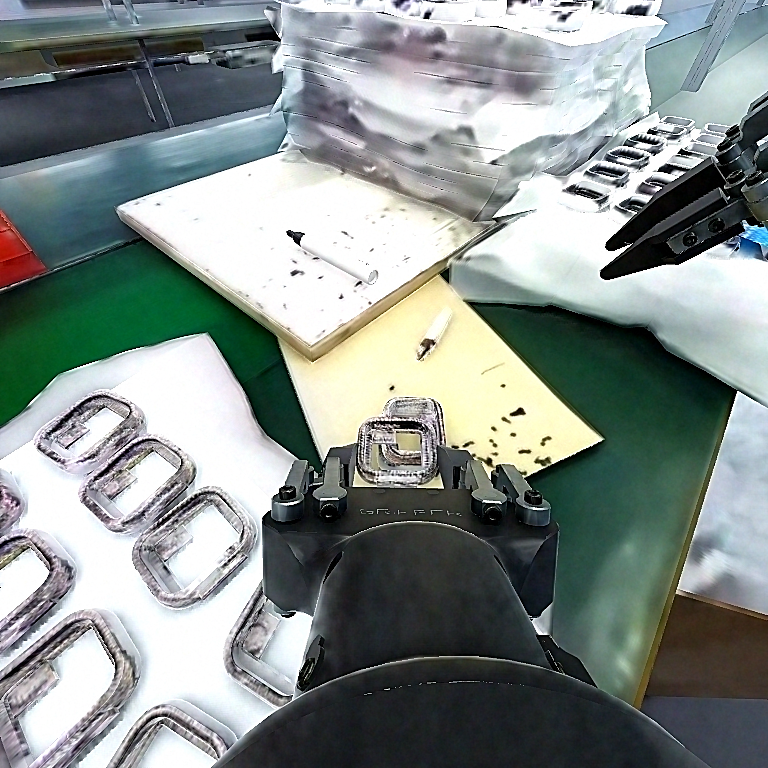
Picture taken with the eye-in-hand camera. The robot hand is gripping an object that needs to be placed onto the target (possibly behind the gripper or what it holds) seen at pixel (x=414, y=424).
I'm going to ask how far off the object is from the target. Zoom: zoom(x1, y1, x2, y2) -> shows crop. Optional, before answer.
zoom(250, 350, 510, 610)
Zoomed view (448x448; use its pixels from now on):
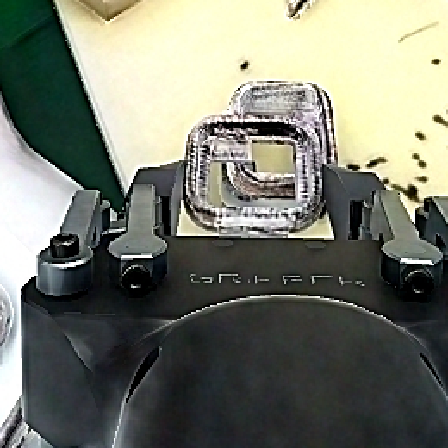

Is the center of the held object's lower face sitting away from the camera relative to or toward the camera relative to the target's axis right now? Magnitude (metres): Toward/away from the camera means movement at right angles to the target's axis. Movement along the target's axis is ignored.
Toward, 0.0248 m

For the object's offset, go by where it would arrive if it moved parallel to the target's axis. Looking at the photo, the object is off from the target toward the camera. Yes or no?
Yes

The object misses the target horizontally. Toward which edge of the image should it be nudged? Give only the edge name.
right

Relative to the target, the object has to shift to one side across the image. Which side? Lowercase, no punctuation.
right

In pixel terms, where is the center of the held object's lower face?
(252, 178)

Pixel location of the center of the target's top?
(282, 127)

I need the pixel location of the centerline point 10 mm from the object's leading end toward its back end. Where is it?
(253, 165)

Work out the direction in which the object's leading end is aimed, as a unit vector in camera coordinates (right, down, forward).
[-0.02, 0.63, 0.78]

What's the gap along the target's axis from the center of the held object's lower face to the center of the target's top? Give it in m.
0.0014 m

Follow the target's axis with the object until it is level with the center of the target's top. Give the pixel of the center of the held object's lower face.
(252, 180)

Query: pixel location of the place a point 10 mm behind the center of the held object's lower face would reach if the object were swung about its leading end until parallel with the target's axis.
(253, 164)

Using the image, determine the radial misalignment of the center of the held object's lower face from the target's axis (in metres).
0.0265 m

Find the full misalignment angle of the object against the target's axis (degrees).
1.2°
